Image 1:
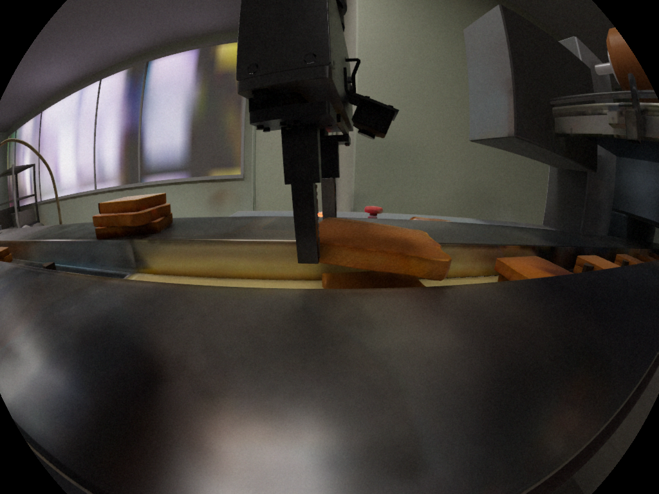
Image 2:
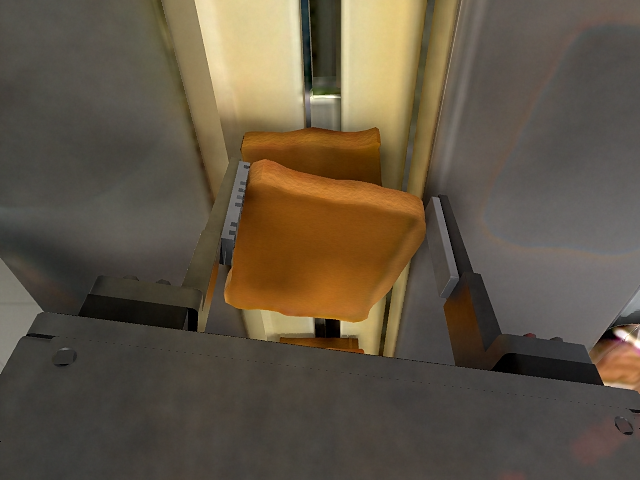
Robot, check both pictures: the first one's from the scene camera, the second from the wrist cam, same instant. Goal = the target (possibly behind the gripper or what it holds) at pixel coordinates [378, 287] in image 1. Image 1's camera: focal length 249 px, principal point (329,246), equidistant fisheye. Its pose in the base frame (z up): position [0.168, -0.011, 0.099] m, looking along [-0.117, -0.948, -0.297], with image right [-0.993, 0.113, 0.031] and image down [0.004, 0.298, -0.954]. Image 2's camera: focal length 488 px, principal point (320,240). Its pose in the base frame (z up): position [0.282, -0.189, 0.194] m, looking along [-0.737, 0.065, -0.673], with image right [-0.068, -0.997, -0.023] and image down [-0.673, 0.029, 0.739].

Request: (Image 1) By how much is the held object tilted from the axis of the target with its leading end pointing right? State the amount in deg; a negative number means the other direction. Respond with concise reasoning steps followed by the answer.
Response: Leading end at (375,252)
10 mm back along its center line: (377,238)
If it were straight, that would be at (376,238)
The difference has a component of 0.9 px right
At about 1.41 px/mm, that's 0.9 / 1.41 = 0.6 mm
Its tail end leans asin(0.6 / 10) = 3° that way, so its leading end points left
Answer: -3
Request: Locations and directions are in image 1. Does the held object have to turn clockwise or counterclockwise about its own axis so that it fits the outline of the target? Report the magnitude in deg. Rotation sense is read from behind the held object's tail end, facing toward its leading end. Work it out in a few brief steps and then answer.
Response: Across its leading end, its midline runs from (313,242) to (437,261)
Matched to the target, that would run from (311,248) to (430,254)
So it's rolled about 18° clockwise
Answer: counterclockwise, 18°
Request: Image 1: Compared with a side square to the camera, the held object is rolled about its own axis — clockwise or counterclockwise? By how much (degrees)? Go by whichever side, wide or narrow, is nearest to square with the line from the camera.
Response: counterclockwise, 1°
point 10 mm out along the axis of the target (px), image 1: (379,275)
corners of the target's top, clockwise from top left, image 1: (320,271), (409,268), (447,305), (329,314)
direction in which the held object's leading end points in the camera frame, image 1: [-0.09, 0.94, 0.32]
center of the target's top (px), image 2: (318,209)
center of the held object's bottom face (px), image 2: (317,245)
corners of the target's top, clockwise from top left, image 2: (235,146), (389,140), (384,260), (263,263)
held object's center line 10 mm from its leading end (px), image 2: (315,262)
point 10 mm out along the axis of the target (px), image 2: (317,223)
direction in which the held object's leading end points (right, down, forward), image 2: [0.05, -0.78, 0.63]
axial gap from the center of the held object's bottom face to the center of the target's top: 28.3 mm
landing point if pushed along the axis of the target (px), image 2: (318,202)
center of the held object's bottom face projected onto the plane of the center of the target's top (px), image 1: (371,287)
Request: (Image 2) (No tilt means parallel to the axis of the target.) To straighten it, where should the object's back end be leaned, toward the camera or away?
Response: It should be leaned toward the camera.
